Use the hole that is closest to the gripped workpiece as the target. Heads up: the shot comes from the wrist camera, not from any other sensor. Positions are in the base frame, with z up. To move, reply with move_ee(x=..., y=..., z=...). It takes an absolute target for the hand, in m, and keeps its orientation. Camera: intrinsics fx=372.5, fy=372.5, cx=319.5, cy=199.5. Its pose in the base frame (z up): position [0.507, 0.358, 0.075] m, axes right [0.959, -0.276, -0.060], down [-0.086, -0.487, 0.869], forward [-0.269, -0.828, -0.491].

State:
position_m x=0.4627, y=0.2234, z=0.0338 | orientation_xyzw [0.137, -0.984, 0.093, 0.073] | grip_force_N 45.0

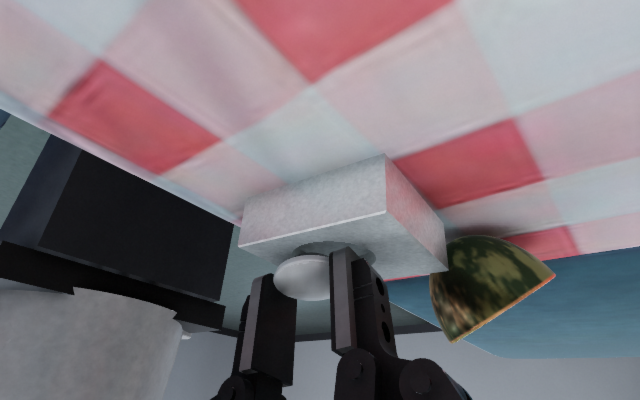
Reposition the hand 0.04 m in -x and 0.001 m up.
move_ee(x=0.4227, y=0.2234, z=0.0348)

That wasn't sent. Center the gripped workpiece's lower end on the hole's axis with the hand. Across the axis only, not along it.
move_ee(x=0.4720, y=0.2246, z=0.0338)

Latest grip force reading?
45.0 N
